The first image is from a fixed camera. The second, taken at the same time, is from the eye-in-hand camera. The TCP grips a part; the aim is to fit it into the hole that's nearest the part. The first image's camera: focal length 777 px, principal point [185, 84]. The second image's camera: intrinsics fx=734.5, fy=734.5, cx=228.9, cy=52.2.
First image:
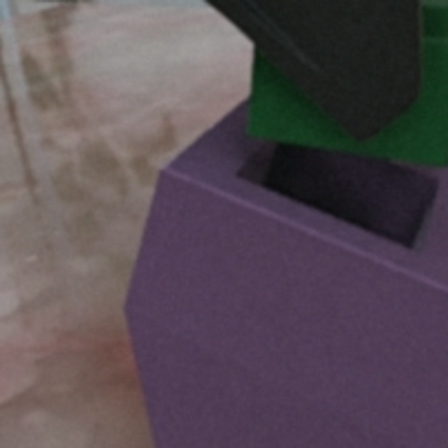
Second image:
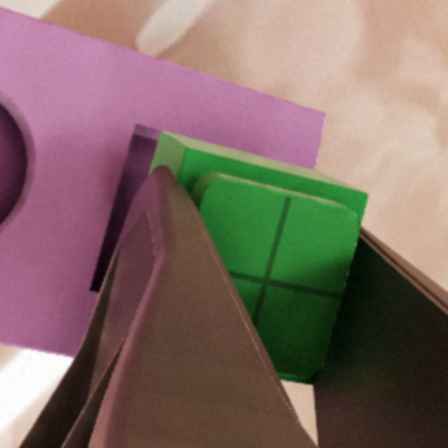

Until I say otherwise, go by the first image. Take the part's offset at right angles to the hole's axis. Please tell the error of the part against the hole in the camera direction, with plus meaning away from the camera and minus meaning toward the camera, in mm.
-1.5 mm
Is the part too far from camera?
No
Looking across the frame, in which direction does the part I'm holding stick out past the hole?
To the left.
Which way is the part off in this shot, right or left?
It's off to the left.
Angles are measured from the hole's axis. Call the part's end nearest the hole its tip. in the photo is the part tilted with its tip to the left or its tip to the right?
right
